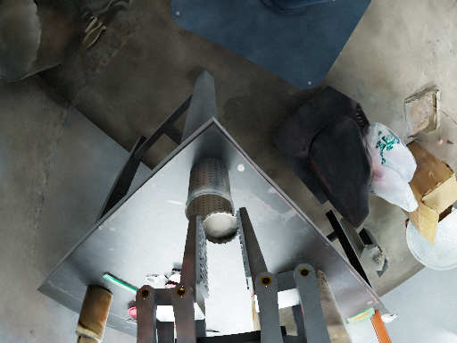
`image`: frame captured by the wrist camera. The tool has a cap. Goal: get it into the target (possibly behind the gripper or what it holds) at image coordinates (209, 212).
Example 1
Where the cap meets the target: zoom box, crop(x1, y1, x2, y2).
crop(140, 150, 270, 280)
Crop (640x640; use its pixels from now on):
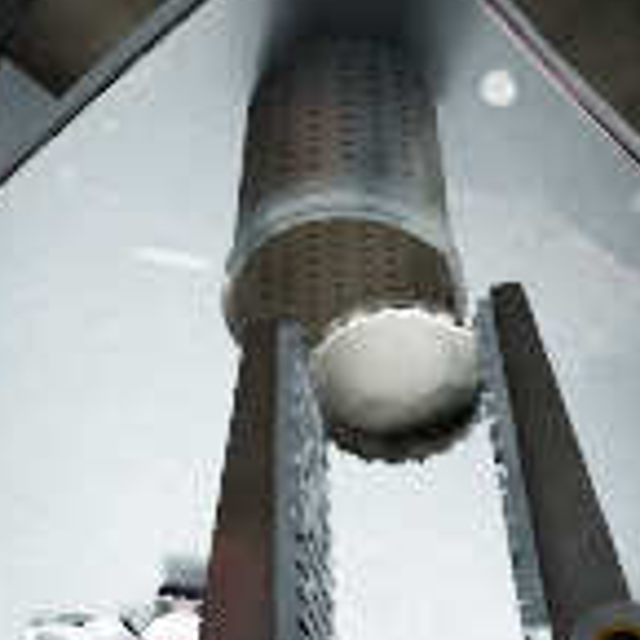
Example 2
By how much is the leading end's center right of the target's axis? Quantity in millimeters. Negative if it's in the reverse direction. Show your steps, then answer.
Leading end at [396, 365], target at [344, 310]
Gap along the axis ≈ 10.8 mm
Pushed straight in, it lands at [393, 314]
Its miss has a component of 48.8 px right
Scale that way ≈ 6.52 px/mm
Offset = 48.8 / 6.52 = 7.5 mm
=> 7.5
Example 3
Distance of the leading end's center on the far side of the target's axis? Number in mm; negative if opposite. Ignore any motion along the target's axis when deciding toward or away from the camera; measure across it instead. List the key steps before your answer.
Leading end at [396, 365], target at [344, 310]
Gap along the axis ≈ 10.8 mm
Pushed straight in, it lands at [393, 314]
Its miss has a component of 6.5 px away from the camera
Scale that way ≈ 4.7 px/mm
Offset = 6.5 / 4.7 = 1.4 mm
=> 1.4
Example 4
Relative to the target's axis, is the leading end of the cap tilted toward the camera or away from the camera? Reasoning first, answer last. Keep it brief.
Leading end at [396, 365]
10 mm back along its center line: [399, 408]
If it were straight, that would be at [399, 416]
The difference has a component of 6.9 px toward the camera
At about 4.67 px/mm, that's 6.9 / 4.67 = 1.5 mm
Its back end leans asin(1.5 / 10) = 9° that way, so its leading end points away from the camera
=> away
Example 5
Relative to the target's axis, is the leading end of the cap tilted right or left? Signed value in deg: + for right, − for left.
0
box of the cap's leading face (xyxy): [310, 294, 481, 430]
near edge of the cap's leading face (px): [394, 294]
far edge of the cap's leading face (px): [398, 430]
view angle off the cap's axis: 38°
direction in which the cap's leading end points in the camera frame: [-0.07, -0.42, 0.90]
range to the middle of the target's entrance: 18.0 cm
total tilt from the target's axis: 8°
